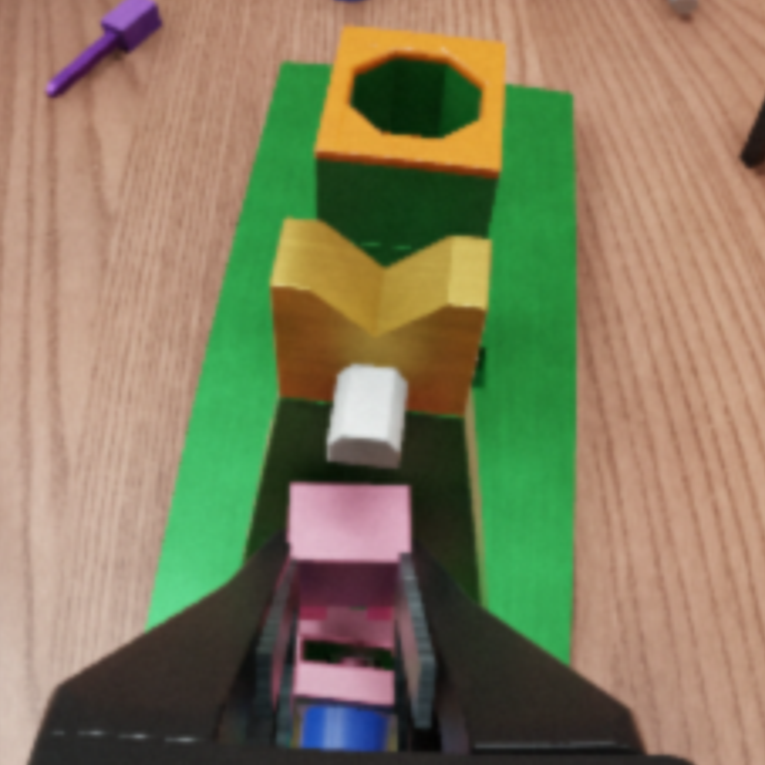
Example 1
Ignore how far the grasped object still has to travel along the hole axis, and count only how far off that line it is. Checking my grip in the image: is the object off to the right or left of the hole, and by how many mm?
Left, 2 mm
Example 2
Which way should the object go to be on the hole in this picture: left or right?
right
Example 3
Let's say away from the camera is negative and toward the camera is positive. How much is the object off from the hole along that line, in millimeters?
-7 mm
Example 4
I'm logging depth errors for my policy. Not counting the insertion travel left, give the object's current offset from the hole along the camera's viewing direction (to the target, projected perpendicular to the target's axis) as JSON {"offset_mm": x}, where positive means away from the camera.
{"offset_mm": 7}
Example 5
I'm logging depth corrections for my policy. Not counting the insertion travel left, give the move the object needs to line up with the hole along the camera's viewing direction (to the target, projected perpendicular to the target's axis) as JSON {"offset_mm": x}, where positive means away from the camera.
{"offset_mm": -7}
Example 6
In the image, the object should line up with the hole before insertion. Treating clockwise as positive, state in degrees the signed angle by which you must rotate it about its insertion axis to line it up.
+6.4°
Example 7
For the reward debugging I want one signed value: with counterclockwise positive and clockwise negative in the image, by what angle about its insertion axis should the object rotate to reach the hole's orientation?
-6.4°
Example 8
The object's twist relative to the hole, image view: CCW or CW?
CCW
